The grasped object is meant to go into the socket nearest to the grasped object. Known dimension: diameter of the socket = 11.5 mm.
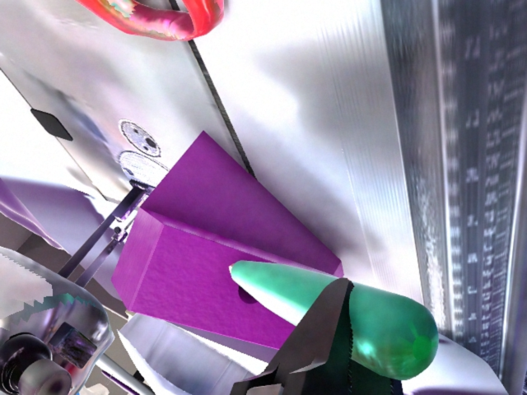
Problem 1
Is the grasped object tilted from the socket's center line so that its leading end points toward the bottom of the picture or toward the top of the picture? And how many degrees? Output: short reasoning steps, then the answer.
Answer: Leading end at (230, 267)
50 mm back along its center line: (303, 297)
If it were straight, that would be at (293, 311)
The difference has a component of 11.8 px toward the top of the picture
At about 3.41 px/mm, that's 11.8 / 3.41 = 3.5 mm
Its tail end leans asin(3.5 / 50) = 4° that way, so its leading end points toward the bottom of the picture
Answer: down, 4 degrees

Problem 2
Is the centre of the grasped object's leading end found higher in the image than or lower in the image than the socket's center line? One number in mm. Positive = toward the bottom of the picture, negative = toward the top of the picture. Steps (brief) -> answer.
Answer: Leading end at (230, 267), socket at (252, 289)
Gap along the axis ≈ 2.3 mm
Pushed straight in, it lands at (227, 265)
Its miss has a component of 26.8 px toward the top of the picture
Scale that way ≈ 2.58 px/mm
Offset = 26.8 / 2.58 = 10.4 mm
Answer: -10.4

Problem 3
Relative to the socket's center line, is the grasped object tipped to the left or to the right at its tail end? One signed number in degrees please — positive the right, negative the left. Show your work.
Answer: Leading end at (230, 267)
50 mm back along its center line: (303, 297)
If it were straight, that would be at (293, 311)
The difference has a component of 10.2 px to the right
At about 3.18 px/mm, that's 10.2 / 3.18 = 3.2 mm
Its tail end leans asin(3.2 / 50) = 4° that way, so its leading end points to the left
Answer: 4

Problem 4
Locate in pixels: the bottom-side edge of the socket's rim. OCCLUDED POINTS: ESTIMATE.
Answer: (252, 303)

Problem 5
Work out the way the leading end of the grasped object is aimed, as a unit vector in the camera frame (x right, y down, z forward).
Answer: [-0.47, -0.06, 0.88]

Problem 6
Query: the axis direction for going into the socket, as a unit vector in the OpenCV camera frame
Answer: [-0.41, -0.13, 0.90]
